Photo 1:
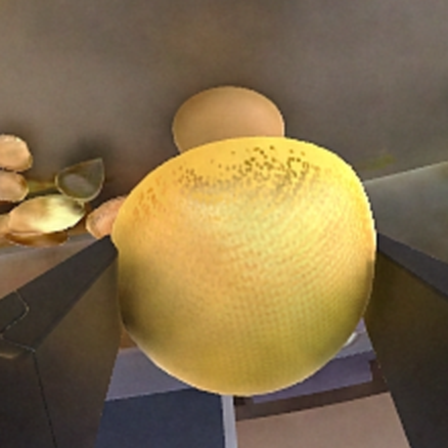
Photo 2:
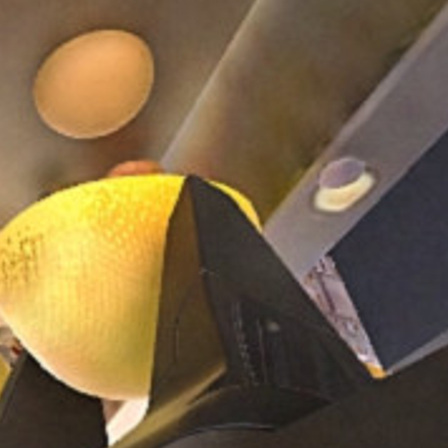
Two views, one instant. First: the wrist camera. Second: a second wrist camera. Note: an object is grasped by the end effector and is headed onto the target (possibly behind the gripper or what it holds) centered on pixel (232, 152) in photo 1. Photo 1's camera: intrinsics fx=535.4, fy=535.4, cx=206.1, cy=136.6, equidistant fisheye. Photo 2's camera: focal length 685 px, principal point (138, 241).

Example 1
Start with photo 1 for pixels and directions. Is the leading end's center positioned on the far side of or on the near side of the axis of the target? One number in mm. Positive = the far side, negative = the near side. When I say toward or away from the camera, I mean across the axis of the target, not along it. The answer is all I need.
-2.4

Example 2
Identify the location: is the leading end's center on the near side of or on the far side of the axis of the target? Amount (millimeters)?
near side, 2.4 mm

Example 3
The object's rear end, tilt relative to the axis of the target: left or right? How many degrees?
left, 3°
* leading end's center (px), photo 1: (247, 253)
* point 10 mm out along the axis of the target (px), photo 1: (236, 174)
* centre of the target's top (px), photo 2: (102, 115)
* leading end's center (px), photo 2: (129, 253)
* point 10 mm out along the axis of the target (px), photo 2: (110, 144)
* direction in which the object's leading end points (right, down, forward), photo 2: [-0.24, -0.84, 0.49]
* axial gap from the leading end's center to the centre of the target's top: 41.6 mm
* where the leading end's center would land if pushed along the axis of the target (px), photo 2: (93, 113)
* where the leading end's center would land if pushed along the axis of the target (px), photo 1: (231, 145)

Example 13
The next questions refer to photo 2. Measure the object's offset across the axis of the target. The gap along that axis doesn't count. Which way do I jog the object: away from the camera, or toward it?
away
